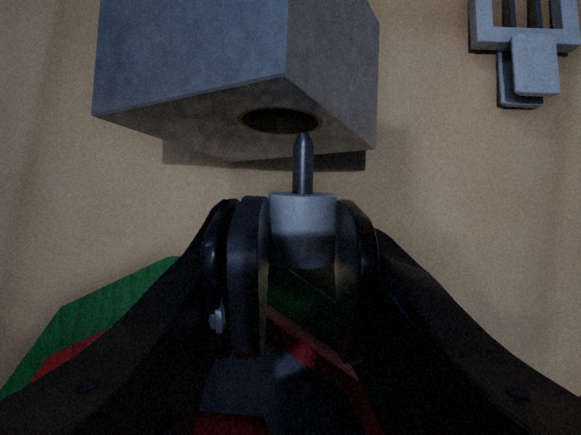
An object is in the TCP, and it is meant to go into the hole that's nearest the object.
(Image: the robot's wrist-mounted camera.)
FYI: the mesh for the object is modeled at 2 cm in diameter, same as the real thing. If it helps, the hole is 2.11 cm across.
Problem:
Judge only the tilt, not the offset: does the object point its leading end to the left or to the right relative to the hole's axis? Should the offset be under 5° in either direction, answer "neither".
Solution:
neither
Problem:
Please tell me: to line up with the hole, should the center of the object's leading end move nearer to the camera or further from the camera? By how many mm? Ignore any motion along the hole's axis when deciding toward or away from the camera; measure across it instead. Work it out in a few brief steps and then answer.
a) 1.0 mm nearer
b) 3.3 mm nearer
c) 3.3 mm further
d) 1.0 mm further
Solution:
Leading end at (303, 132), hole at (280, 122)
Gap along the axis ≈ 1.5 mm
Pushed straight in, it lands at (303, 127)
Its miss has a component of 3.7 px further from the camera
Scale that way ≈ 1.13 px/mm
Offset = 3.7 / 1.13 = 3.3 mm
=> b
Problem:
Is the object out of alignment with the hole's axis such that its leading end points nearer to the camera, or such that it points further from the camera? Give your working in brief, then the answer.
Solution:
If it were straight, the object would be seen about 73° from end-on
It's seen about 85° from end-on
Its back end leans 85 - 73 = 12° further from the camera, so its leading end points nearer to the camera
=> Nearer
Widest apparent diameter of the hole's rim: 77 px
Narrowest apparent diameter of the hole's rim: 25 px
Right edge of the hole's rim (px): (318, 124)
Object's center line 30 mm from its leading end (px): (301, 236)
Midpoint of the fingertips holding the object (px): (301, 213)
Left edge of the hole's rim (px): (241, 120)
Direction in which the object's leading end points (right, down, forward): [0.02, -0.99, -0.14]
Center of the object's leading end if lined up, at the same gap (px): (280, 127)
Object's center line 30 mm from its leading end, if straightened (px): (299, 238)
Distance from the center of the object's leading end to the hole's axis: 7.4 mm
